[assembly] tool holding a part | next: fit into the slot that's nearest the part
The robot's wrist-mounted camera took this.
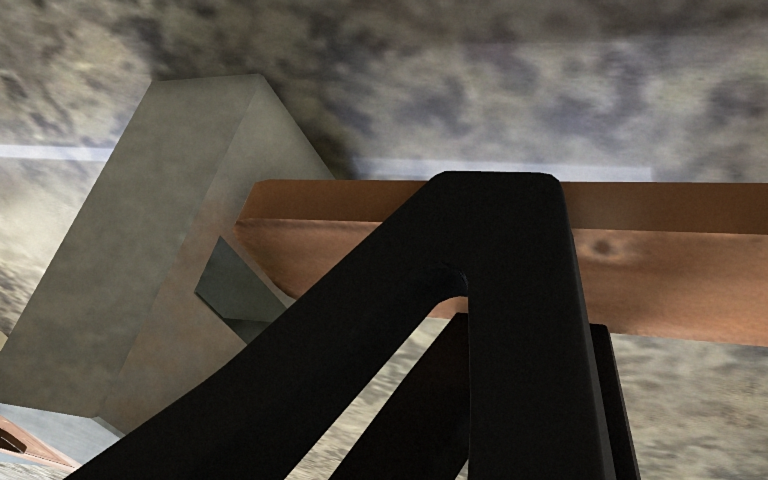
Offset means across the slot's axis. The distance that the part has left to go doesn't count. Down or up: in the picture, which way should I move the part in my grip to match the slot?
down
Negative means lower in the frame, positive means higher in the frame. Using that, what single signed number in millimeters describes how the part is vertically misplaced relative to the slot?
+8.8 mm
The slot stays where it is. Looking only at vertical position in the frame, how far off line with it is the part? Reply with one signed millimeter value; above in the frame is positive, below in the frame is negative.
+8.8 mm
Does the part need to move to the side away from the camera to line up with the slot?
Yes
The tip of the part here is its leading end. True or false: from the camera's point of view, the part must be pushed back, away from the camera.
True
